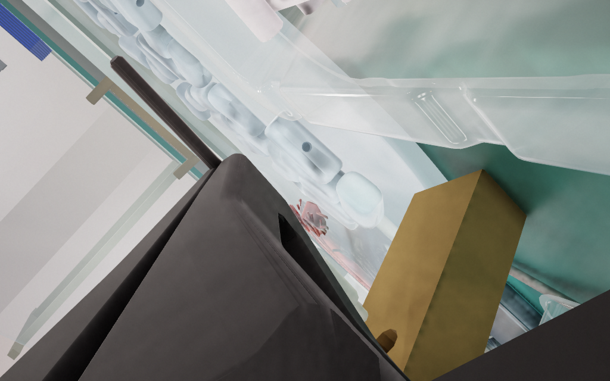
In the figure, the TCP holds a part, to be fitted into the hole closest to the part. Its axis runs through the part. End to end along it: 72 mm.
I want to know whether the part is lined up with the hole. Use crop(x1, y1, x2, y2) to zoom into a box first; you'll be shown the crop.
crop(330, 281, 430, 381)
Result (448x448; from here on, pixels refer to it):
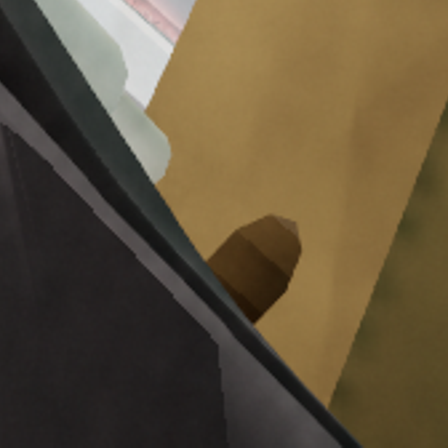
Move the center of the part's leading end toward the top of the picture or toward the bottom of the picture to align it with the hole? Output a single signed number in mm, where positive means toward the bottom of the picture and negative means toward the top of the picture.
+0.8
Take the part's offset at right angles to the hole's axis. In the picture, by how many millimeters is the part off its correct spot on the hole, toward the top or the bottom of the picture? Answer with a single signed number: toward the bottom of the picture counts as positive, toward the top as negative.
-0.8 mm
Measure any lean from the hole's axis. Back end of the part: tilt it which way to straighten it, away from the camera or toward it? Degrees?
Away from the camera, 17°
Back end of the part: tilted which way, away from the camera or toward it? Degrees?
Toward the camera, 17°
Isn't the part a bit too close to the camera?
No
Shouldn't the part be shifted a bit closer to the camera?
Yes
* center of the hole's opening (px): x=244, y=276
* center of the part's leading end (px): x=146, y=166
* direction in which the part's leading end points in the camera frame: [0.54, 0.63, 0.56]
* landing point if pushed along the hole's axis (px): x=241, y=251
